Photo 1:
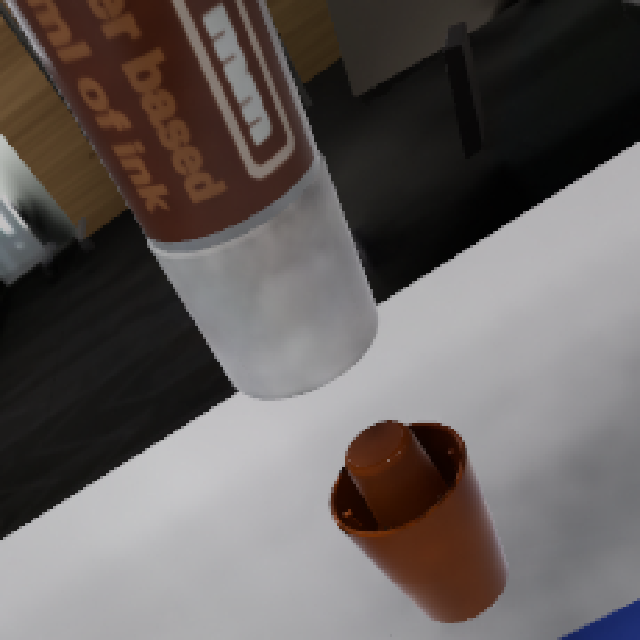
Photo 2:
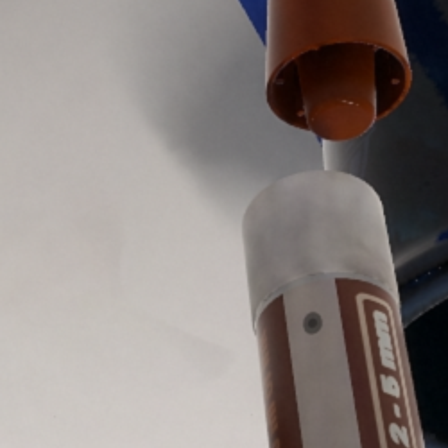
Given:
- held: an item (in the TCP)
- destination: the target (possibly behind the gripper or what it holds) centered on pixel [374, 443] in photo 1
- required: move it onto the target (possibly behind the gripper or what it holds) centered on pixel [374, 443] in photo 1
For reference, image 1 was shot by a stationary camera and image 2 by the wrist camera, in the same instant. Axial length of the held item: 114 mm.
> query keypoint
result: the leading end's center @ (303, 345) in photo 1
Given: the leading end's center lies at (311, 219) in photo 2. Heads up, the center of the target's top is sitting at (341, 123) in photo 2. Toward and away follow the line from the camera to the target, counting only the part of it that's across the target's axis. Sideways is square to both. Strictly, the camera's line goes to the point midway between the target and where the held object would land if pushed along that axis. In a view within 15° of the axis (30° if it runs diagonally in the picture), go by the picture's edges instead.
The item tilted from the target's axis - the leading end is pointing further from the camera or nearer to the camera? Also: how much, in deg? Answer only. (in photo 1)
Further, 5°

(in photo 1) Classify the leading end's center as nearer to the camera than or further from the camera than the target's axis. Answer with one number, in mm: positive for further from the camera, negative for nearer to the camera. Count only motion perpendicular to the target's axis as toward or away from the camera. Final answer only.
+5.6

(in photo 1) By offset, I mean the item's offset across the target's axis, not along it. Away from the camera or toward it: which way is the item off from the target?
away

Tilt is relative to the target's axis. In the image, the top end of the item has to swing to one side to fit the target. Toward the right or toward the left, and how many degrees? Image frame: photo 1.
Toward the left, 6°
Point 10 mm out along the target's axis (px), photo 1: (332, 376)
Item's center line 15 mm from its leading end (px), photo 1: (238, 208)
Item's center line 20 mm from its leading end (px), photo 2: (330, 343)
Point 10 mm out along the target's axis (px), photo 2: (348, 188)
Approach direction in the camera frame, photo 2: [-0.02, -0.91, 0.41]
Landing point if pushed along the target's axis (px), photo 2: (304, 141)
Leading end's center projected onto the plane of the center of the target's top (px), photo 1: (354, 425)

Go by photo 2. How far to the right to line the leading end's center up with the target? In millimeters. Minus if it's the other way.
+5.0

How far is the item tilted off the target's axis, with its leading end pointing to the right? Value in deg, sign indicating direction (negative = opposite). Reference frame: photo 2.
-3
